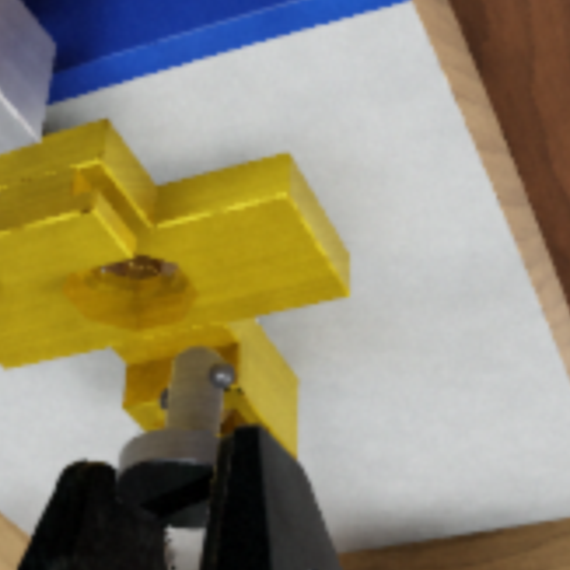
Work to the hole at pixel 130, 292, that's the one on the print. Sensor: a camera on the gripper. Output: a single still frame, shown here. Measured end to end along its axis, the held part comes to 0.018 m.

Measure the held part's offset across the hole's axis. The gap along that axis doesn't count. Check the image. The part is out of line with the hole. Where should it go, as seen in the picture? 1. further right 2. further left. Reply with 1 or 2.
2

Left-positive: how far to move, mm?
8.7 mm

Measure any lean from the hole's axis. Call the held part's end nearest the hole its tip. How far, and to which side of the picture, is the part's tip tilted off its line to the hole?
2° to the right

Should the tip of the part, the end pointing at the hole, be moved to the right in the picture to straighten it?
No

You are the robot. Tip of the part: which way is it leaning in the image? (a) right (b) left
a

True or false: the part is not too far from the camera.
True

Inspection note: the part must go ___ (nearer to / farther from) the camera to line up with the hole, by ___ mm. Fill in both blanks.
Farther from, 3.2 mm

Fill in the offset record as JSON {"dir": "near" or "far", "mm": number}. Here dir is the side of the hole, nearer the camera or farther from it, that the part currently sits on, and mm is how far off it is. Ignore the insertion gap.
{"dir": "near", "mm": 3.2}
